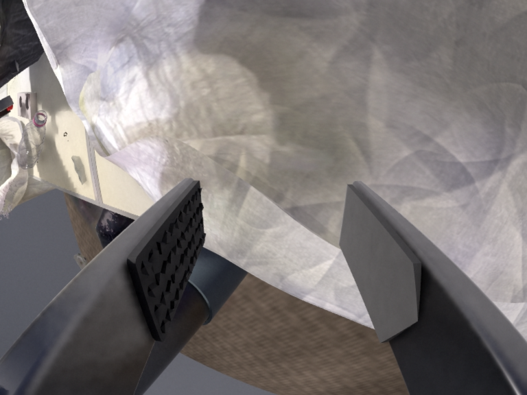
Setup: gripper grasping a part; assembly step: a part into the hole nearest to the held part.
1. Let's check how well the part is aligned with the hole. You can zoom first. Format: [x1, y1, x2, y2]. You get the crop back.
[0, 50, 100, 150]
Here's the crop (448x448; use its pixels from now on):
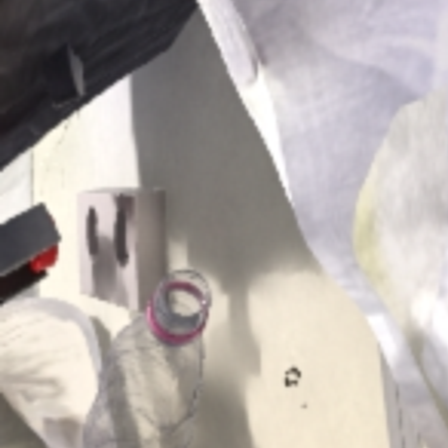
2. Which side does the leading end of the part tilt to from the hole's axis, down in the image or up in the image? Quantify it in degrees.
up, 2.7 degrees
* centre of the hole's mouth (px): (92, 234)
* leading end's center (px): (51, 239)
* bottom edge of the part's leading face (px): (53, 266)
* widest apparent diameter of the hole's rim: 56 px
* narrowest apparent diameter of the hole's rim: 13 px
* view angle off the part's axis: 72.3 degrees
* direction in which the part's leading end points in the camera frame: [0.30, -0.40, 0.86]
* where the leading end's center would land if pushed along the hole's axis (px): (92, 231)
